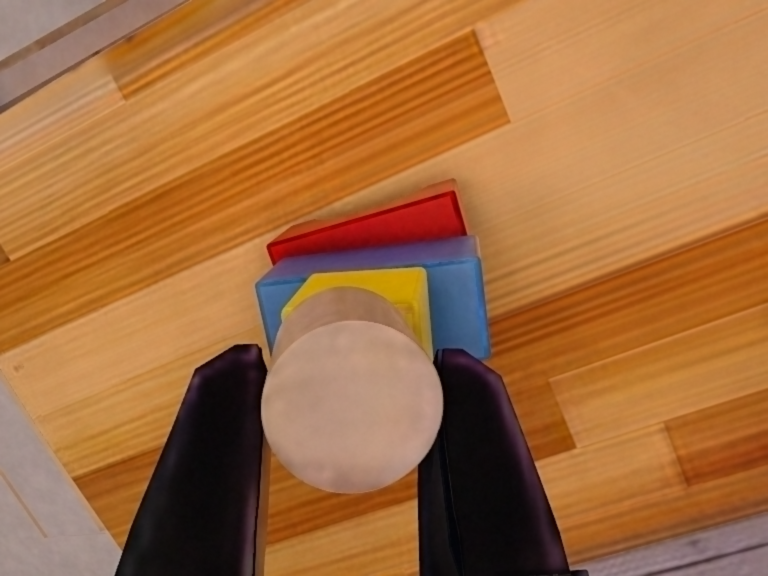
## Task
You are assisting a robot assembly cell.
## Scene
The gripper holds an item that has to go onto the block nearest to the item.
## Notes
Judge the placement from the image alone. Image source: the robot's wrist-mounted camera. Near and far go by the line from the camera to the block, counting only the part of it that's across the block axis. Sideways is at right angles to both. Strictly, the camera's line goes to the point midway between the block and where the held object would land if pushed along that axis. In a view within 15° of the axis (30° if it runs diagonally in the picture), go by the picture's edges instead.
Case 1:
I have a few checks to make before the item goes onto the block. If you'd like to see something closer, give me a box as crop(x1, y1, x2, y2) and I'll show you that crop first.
crop(260, 110, 630, 480)
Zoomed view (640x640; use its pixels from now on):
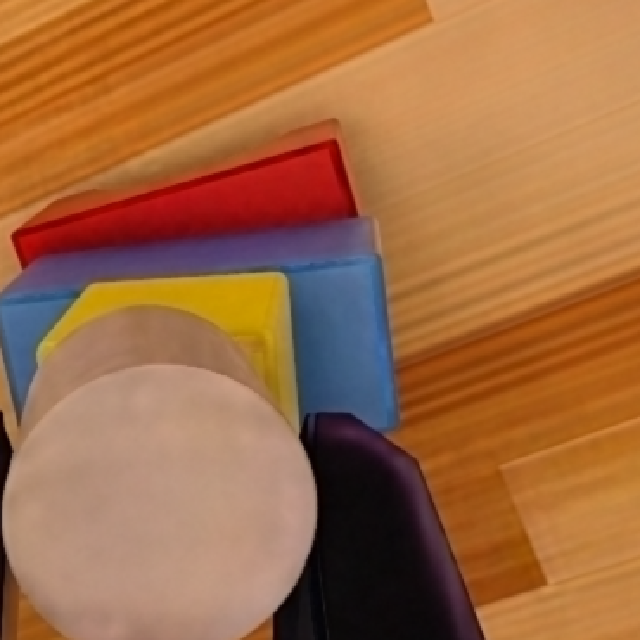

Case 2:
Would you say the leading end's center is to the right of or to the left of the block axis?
Left

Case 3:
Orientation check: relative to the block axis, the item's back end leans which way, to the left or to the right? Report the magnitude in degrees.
10° right

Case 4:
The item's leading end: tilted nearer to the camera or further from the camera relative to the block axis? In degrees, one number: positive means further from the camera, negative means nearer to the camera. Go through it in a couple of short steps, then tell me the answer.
Leading end at (146, 422)
20 mm back along its center line: (156, 481)
If it were straight, that would be at (109, 504)
The difference has a component of 35.9 px nearer to the camera
At about 9.02 px/mm, that's 35.9 / 9.02 = 4.0 mm
Its back end leans asin(4.0 / 20) = 12° that way, so its leading end points further from the camera
=> +12

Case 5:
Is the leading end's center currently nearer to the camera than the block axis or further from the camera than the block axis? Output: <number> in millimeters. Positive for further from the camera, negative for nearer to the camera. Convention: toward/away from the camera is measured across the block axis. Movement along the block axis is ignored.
-6.3

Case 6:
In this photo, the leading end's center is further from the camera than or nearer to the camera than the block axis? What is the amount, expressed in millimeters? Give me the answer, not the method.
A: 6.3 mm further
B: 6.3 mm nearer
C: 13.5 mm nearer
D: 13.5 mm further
B
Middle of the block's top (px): (163, 448)
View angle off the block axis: 27°
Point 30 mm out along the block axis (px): (113, 577)
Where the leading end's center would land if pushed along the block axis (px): (158, 396)
